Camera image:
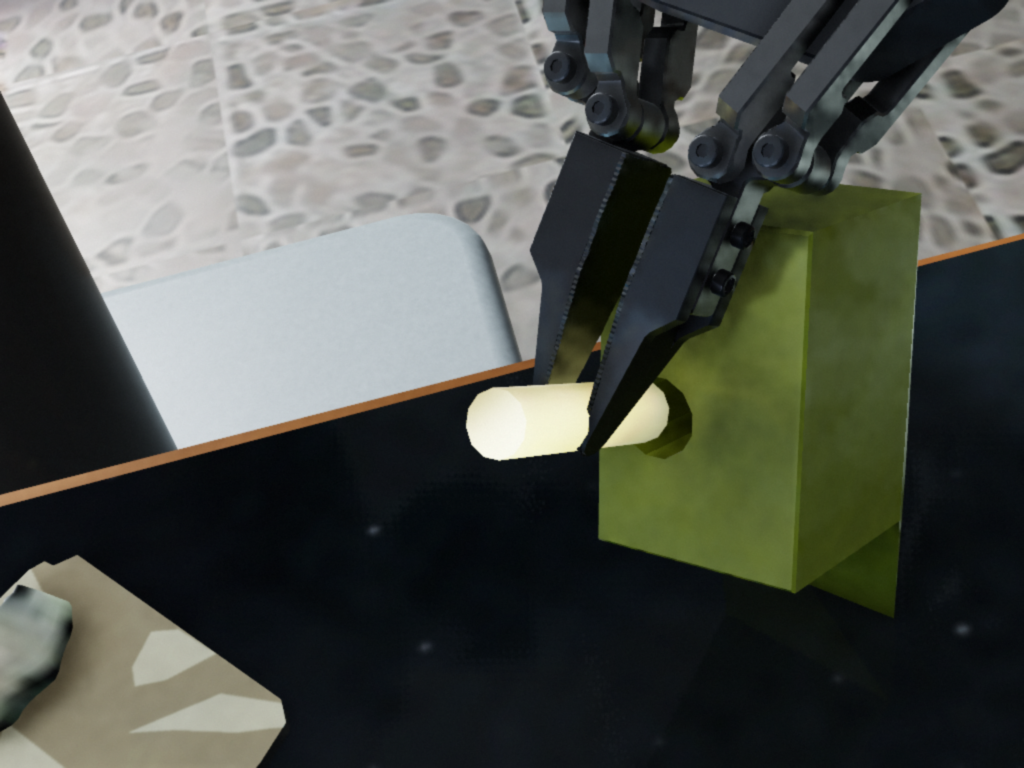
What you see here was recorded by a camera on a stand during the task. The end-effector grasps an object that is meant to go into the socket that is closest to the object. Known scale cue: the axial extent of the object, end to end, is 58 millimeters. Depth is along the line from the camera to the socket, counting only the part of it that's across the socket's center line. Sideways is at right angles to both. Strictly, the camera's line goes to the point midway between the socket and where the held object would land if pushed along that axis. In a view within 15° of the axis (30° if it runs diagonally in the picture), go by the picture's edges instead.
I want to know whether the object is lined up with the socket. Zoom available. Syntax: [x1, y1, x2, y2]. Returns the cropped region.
[450, 270, 740, 560]
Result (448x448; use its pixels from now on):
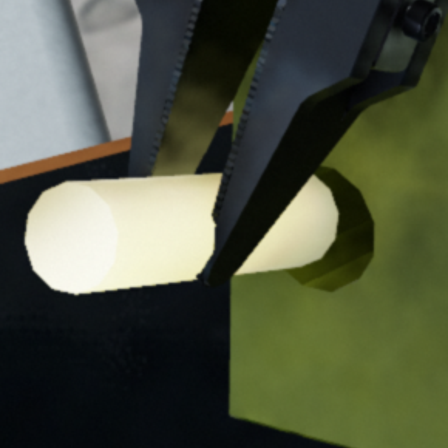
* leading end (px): [295, 218]
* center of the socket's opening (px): [318, 227]
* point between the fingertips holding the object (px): [168, 275]
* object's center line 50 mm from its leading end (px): [106, 234]
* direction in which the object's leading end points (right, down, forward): [0.54, -0.03, 0.84]
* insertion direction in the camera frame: [0.60, -0.23, 0.76]
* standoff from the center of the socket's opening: 6.8 mm
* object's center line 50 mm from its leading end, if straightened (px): [83, 314]
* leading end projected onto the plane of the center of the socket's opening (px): [320, 206]

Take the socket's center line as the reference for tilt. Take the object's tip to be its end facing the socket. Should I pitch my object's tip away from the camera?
No.

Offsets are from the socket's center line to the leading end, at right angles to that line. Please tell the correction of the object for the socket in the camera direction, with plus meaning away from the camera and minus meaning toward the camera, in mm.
+2.0 mm

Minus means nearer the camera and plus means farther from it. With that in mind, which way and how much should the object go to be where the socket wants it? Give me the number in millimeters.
+2.0 mm

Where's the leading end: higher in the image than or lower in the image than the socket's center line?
higher

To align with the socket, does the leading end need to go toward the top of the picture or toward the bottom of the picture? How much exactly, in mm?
down, 2.6 mm
